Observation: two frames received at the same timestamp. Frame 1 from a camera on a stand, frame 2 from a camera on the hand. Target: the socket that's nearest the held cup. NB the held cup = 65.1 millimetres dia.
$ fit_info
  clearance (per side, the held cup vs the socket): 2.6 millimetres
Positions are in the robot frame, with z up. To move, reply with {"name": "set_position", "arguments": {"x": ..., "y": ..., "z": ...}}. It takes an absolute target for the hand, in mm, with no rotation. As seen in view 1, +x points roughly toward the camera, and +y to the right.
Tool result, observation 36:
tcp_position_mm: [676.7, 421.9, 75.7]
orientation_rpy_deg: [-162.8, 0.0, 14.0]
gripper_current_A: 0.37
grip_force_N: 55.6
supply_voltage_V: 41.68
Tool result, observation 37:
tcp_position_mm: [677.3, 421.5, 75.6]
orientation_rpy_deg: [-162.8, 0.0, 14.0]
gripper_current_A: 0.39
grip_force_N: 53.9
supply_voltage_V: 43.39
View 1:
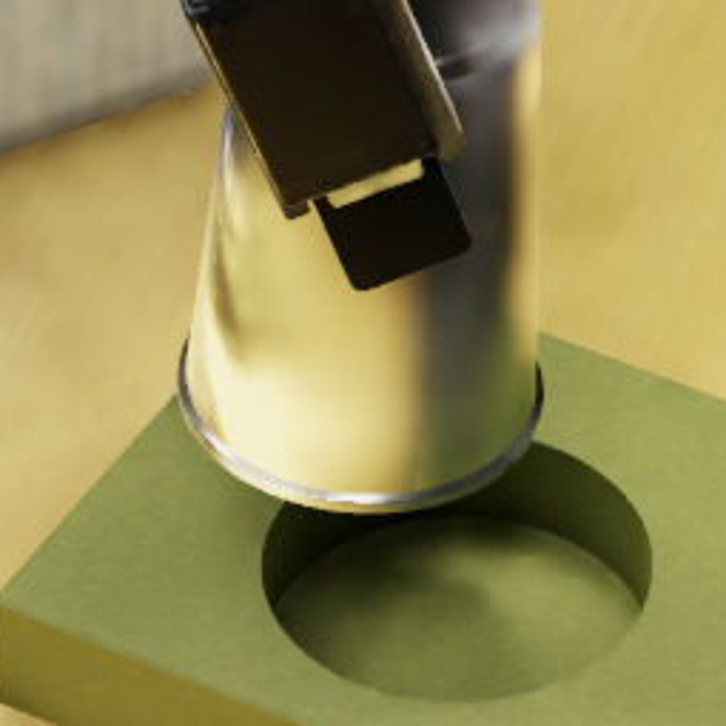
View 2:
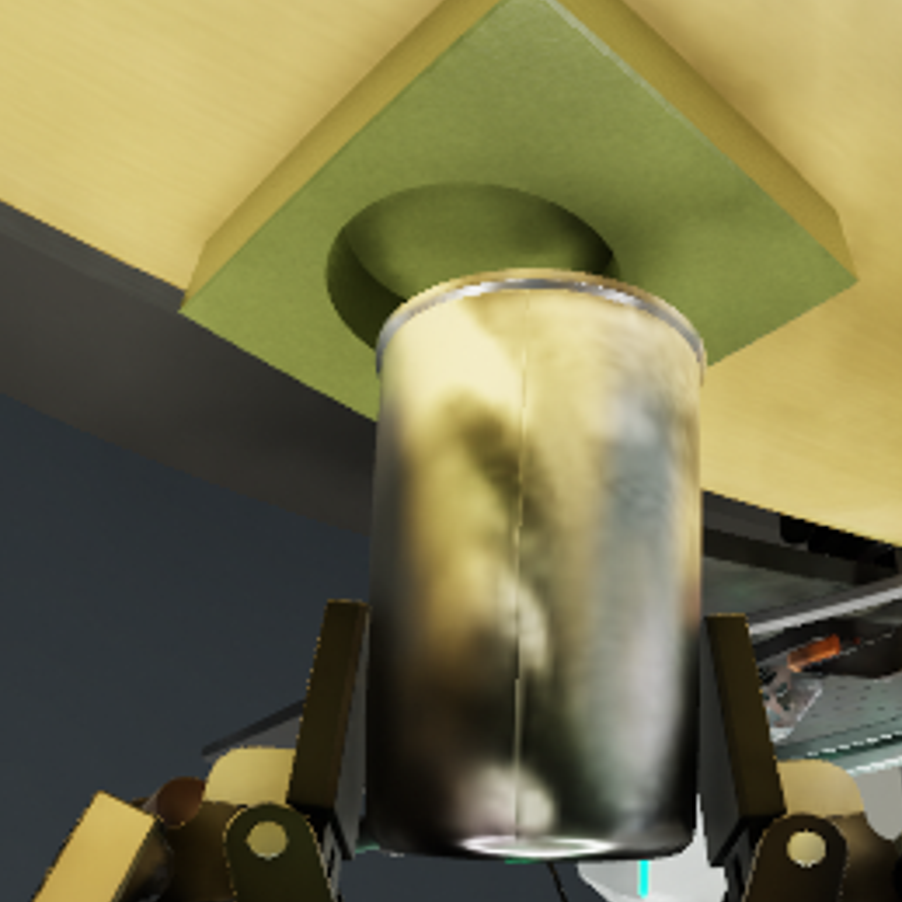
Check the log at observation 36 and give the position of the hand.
[676.7, 421.9, 75.7]
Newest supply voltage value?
43.39 V
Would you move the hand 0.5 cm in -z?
{"name": "set_position", "arguments": {"x": 677.3, "y": 421.5, "z": 70.6}}
